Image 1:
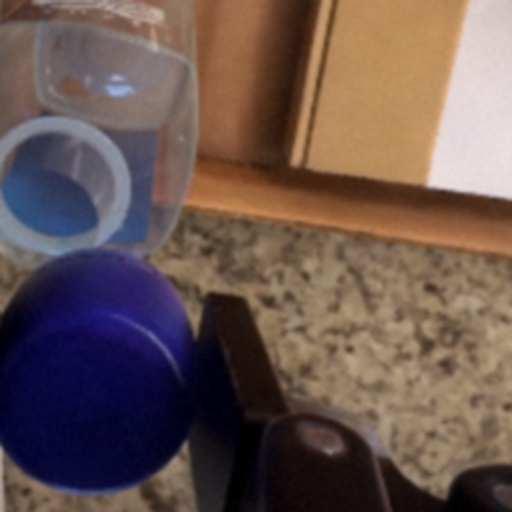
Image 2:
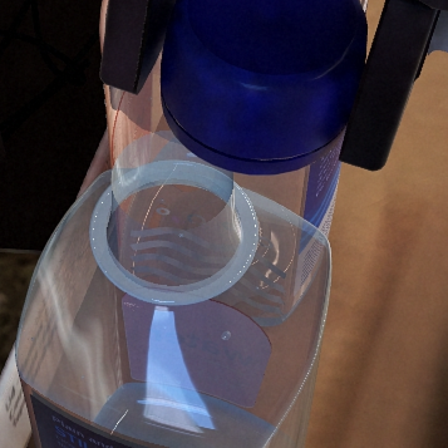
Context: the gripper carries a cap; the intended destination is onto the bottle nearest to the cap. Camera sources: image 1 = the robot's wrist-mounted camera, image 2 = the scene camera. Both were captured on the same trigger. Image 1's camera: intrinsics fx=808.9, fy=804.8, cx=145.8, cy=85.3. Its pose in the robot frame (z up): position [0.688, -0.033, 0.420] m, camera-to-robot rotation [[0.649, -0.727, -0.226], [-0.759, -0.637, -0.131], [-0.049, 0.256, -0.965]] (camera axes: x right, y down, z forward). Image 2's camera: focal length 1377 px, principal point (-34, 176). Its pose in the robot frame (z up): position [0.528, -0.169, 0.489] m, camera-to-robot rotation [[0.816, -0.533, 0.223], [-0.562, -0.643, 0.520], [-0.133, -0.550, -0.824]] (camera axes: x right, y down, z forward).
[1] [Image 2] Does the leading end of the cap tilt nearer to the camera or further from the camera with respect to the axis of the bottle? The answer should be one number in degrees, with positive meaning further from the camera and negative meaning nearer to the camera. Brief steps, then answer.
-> If it were straight, the cap would be seen about 36° from end-on
It's seen about 40° from end-on
Its tail end leans 40 - 36 = 4° further from the camera, so its leading end points nearer to the camera
Answer: -4
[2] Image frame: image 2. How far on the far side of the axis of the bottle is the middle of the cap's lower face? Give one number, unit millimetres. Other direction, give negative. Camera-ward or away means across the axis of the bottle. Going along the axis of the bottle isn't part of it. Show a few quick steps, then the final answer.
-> Image 2: leading end at (252, 105), bottle at (172, 178)
Image 1: leading end at (96, 331), bottle at (42, 222)
Let g be the gap along the axis, d the offset away from image 2's camera, and s the offset to the right in image 2
s ≈ 13.6 mm
In image 2 it looks 11.9 mm out along the axis: 0.55 g + 0.83 d - 0.04 s = 11.9
In image 1 it looks 13.2 mm out along the axis: 0.44 g - 0.77 d - 0.46 s = 13.2
Solving: g = 32.6 mm, d = -6.6 mm
Answer: -6.6
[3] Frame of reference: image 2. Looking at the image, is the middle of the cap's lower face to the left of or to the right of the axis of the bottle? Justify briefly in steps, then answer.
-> Leading end at (252, 105), bottle at (172, 178)
Gap along the axis ≈ 32.5 mm
Pushed straight on, it lands at (246, 210)
Its miss has a component of 74.6 px to the right
Scale that way ≈ 5.47 px/mm
Offset = 74.6 / 5.47 = 13.6 mm
Answer: Right
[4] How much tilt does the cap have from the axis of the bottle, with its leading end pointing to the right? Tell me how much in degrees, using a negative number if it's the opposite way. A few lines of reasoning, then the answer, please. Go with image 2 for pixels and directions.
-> Leading end at (252, 105)
20 mm back along its center line: (269, 21)
If it were straight, that would be at (257, 27)
The difference has a component of 11.9 px to the right
At about 6.72 px/mm, that's 11.9 / 6.72 = 1.8 mm
Its tail end leans asin(1.8 / 20) = 5° that way, so its leading end points to the left
Answer: -5
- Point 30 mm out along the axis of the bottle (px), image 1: (11, 297)
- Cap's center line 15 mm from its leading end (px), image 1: (93, 381)
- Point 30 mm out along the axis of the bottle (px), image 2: (170, 81)
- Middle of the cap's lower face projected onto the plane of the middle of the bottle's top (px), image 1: (113, 243)
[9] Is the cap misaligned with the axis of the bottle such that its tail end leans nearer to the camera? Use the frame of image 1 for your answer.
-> Yes
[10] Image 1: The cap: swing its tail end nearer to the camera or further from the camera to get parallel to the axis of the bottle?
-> Further
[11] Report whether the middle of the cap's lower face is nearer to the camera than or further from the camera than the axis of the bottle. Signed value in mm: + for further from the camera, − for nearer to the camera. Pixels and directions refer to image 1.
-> 0.1
